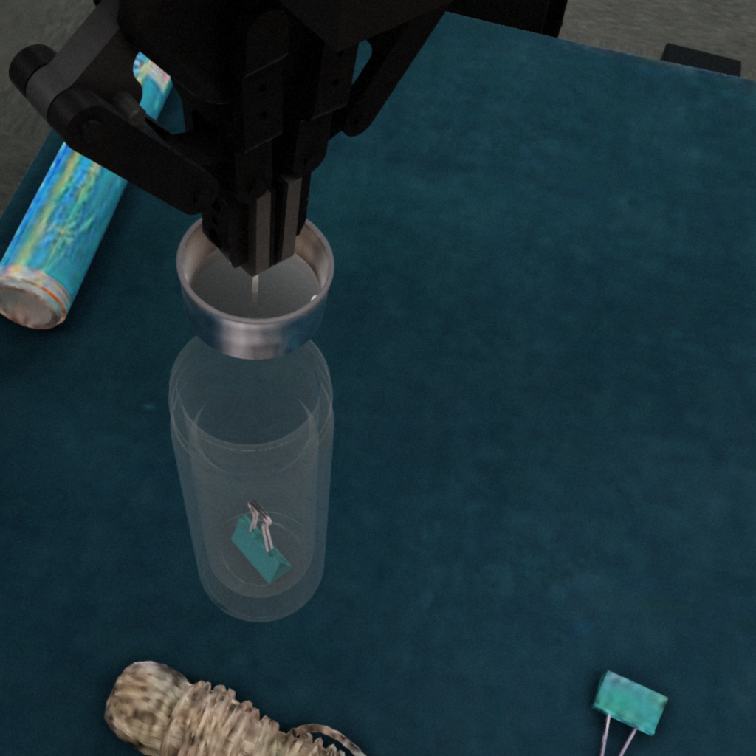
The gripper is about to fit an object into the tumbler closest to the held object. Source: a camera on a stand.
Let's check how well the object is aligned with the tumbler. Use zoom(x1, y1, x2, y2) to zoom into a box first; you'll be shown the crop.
zoom(90, 170, 410, 490)
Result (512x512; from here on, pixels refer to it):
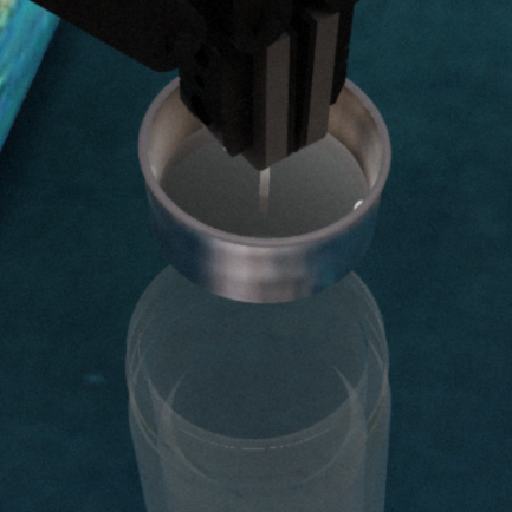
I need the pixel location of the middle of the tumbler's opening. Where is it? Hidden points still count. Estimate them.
x=256, y=338
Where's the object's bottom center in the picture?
x=263, y=211
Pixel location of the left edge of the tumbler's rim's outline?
x=140, y=344
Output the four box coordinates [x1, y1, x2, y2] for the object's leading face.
[149, 126, 375, 303]
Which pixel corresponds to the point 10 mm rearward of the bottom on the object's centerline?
x=264, y=181
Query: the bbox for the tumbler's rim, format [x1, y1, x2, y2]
[141, 244, 369, 438]
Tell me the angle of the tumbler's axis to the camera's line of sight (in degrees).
32°
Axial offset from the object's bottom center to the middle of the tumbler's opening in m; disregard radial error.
0.054 m
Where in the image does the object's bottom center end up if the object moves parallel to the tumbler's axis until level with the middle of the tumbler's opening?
x=270, y=345
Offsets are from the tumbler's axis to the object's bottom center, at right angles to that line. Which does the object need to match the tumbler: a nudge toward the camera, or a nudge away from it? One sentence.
It needs a nudge away from the camera.
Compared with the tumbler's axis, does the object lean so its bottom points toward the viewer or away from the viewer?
toward
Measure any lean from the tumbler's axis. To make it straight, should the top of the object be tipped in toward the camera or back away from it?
It should be tipped 2 degrees in toward the camera.
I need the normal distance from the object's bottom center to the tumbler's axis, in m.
0.004 m
